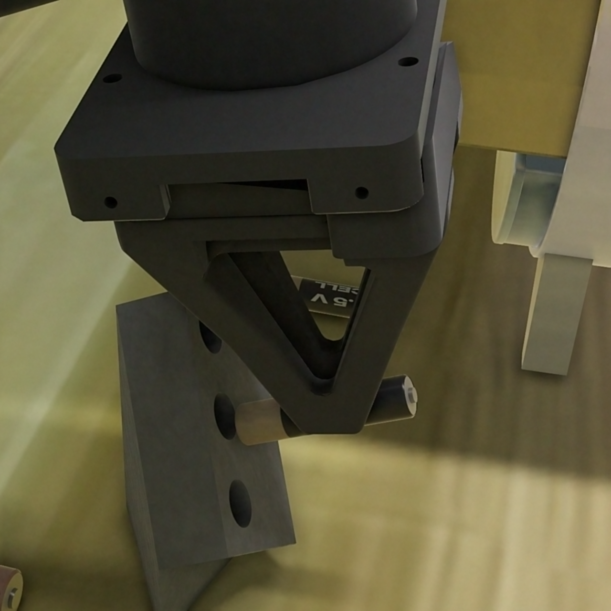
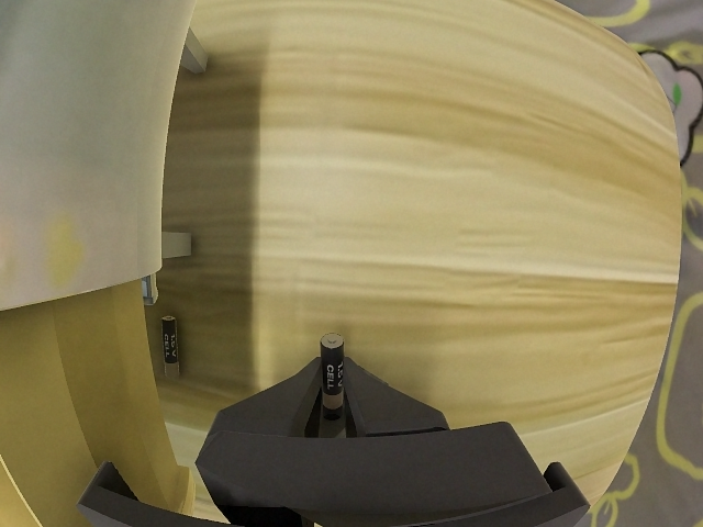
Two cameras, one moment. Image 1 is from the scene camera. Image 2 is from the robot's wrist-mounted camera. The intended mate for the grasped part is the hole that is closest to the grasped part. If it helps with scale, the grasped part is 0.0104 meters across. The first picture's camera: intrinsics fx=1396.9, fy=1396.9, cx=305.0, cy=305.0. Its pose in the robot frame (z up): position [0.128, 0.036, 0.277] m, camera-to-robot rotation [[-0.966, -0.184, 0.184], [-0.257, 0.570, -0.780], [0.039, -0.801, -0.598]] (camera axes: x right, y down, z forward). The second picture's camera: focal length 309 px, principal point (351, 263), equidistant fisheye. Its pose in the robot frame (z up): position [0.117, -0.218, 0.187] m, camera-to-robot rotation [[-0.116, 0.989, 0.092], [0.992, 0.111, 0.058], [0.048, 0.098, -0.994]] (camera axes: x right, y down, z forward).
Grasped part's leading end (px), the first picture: (242, 424)
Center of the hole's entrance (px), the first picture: (225, 416)
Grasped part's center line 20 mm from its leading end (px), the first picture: (318, 411)
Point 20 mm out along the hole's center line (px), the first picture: (298, 399)
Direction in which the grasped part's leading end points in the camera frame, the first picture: [-0.93, 0.19, 0.33]
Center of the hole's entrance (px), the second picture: (332, 410)
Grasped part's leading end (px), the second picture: (332, 401)
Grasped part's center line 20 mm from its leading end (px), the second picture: (332, 376)
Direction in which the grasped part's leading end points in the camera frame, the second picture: [-0.04, 0.88, 0.47]
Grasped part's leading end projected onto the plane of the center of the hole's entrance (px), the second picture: (332, 405)
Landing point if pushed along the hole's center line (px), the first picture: (231, 427)
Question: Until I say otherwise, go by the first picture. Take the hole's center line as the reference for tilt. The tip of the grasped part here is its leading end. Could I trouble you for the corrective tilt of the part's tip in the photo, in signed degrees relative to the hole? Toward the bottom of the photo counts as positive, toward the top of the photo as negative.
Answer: +2°
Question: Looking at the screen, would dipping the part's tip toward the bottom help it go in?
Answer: Yes
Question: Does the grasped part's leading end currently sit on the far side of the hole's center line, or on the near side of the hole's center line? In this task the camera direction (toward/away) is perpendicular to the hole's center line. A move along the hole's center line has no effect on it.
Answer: Far side
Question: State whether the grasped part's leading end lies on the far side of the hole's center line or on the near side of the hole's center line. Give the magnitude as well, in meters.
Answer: Far side, 0.0019 m
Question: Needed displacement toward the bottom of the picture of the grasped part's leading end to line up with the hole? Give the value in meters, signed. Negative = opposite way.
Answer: -0.0030
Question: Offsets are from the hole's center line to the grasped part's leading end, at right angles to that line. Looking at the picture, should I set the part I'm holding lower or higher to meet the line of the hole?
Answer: higher
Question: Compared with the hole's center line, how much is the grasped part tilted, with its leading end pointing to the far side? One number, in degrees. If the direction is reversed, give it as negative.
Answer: -2
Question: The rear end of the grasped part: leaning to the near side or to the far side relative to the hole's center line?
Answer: Far side
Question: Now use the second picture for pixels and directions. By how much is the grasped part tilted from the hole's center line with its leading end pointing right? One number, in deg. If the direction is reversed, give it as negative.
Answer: 0
